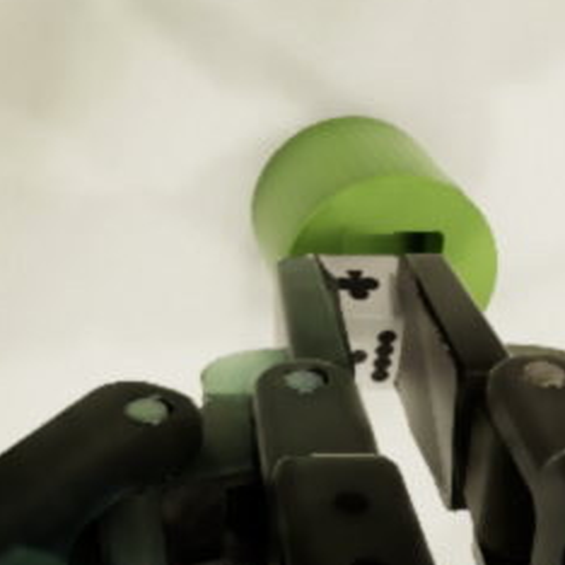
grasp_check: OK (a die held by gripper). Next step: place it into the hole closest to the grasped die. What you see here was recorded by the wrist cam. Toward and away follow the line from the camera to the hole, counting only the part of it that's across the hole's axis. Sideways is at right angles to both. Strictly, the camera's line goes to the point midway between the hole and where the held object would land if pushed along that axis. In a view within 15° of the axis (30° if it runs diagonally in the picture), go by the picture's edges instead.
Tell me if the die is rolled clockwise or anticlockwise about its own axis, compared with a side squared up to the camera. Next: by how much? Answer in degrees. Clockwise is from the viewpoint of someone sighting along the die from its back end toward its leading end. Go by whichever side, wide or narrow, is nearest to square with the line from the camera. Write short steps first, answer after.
Across its leading end, its midline runs from (297, 289) to (391, 289)
Square to the camera, that would run from (297, 299) to (391, 280)
So it's rolled about 15° clockwise
Answer: Clockwise, 15°
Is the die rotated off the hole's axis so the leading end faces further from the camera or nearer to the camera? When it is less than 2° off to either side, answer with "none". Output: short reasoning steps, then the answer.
Leading end at (344, 289)
10 mm back along its center line: (353, 331)
If it were straight, that would be at (358, 317)
The difference has a component of 10.7 px further from the camera
At about 5.5 px/mm, that's 10.7 / 5.5 = 1.9 mm
Its back end leans asin(1.9 / 10) = 11° that way, so its leading end points nearer to the camera
Answer: Nearer
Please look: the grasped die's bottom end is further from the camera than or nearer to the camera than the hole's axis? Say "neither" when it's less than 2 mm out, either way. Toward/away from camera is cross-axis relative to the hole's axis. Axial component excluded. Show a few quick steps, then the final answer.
Leading end at (344, 289), hole at (390, 280)
Gap along the axis ≈ 2.9 mm
Pushed straight in, it lands at (340, 282)
Its miss has a component of 22.8 px nearer to the camera
Scale that way ≈ 5.22 px/mm
Offset = 22.8 / 5.22 = 4.4 mm
Answer: Nearer
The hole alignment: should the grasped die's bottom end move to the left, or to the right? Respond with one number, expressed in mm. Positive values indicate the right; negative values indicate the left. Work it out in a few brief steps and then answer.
Leading end at (344, 289), hole at (390, 280)
Gap along the axis ≈ 2.9 mm
Pushed straight in, it lands at (340, 282)
Its miss has a component of 44.1 px to the left
Scale that way ≈ 6.0 px/mm
Offset = 44.1 / 6.0 = 7.4 mm
Answer: 7.4
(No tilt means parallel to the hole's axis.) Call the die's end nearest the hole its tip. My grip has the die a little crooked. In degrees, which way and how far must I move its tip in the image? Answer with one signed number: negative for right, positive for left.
11°
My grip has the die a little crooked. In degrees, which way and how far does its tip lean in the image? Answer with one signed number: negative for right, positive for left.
-11°
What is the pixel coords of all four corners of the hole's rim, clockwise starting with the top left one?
(342, 235), (444, 230), (435, 324), (337, 329)
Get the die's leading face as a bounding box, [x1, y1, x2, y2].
[293, 252, 398, 325]
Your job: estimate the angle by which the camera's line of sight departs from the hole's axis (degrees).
30°
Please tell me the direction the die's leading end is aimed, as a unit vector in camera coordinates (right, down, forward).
[-0.02, -0.62, 0.79]
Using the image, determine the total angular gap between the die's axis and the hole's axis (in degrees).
16°
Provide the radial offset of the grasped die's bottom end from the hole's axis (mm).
8.5 mm
